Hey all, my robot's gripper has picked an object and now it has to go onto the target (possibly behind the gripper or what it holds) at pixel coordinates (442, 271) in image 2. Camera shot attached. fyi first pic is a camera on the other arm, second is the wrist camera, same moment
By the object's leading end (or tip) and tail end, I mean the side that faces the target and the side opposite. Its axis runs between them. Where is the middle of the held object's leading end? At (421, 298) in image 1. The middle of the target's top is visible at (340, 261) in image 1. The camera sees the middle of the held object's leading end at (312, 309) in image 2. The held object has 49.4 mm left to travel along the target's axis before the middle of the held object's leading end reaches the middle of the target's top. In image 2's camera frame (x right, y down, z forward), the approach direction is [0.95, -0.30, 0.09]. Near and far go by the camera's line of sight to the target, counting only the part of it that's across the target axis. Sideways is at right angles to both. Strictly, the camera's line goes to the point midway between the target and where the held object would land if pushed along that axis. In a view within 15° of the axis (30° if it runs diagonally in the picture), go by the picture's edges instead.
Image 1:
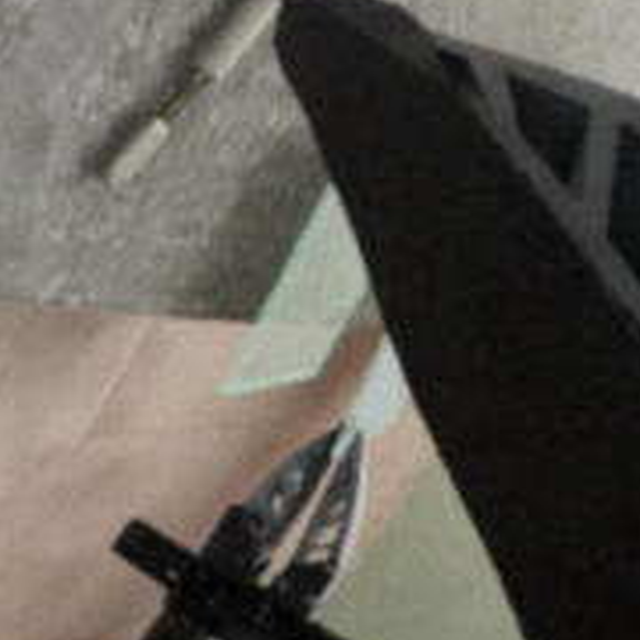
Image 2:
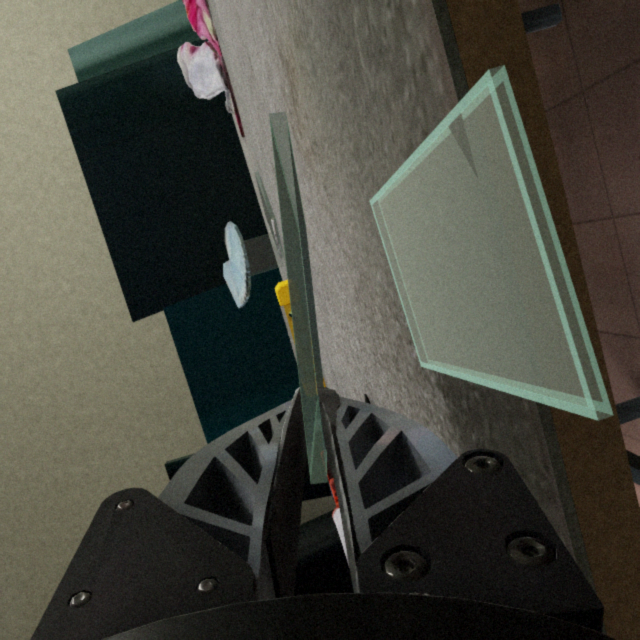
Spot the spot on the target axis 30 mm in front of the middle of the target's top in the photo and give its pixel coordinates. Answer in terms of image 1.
(384, 291)
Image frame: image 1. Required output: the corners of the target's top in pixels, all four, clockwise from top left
(368, 118), (445, 129), (312, 380), (222, 395)
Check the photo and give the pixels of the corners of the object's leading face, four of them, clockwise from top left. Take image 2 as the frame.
(285, 111), (306, 226), (325, 400), (327, 488)
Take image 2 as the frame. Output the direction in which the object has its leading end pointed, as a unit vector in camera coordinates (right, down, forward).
[0.99, -0.11, 0.00]
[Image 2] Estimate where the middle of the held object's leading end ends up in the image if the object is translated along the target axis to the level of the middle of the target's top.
(436, 270)
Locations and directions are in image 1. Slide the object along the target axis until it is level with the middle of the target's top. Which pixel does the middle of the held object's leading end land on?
(346, 250)
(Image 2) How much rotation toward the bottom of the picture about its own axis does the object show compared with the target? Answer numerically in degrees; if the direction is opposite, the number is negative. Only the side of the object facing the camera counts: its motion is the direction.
-2
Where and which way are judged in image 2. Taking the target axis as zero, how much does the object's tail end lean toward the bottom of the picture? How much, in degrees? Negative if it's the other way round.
-11
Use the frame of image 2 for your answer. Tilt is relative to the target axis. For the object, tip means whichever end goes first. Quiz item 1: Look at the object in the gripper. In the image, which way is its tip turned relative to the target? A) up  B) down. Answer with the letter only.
B
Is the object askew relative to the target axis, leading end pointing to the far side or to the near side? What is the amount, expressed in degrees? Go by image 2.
Near side, 6 degrees
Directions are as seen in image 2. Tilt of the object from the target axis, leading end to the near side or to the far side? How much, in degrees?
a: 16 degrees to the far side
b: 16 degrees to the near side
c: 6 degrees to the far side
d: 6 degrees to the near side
d
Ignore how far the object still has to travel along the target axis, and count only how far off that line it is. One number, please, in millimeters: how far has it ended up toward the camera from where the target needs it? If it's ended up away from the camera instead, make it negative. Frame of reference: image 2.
-7 mm
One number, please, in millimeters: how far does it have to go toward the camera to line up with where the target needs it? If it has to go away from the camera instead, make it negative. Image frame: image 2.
+7 mm
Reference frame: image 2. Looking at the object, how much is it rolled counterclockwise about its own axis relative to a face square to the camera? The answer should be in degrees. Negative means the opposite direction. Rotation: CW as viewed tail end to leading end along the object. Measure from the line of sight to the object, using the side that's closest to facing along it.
+2
